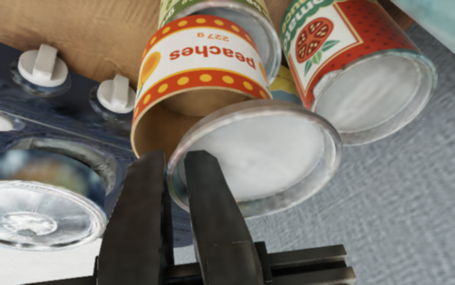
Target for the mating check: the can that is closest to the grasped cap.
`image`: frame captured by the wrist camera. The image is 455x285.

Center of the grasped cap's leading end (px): (250, 157)
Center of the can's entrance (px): (207, 143)
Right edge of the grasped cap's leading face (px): (325, 143)
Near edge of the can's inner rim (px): (196, 87)
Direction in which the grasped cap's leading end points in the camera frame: [-0.16, -0.74, 0.66]
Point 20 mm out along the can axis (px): (210, 181)
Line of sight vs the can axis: 49°
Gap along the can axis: 15.3 mm
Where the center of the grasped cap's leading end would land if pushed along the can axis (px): (245, 129)
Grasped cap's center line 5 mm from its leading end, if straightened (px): (252, 167)
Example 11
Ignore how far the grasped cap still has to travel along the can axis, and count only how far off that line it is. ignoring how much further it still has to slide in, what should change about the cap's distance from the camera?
make it farther
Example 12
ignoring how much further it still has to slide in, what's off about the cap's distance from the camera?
it's too close
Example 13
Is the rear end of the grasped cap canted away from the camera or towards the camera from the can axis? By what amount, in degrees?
Towards, 1°
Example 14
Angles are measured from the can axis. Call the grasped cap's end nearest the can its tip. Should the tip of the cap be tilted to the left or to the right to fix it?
The tip should be tilted to the right.
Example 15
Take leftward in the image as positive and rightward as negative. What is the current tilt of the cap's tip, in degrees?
4°
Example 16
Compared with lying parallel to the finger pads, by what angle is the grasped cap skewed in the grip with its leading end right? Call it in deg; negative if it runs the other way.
-2
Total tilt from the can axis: 4°
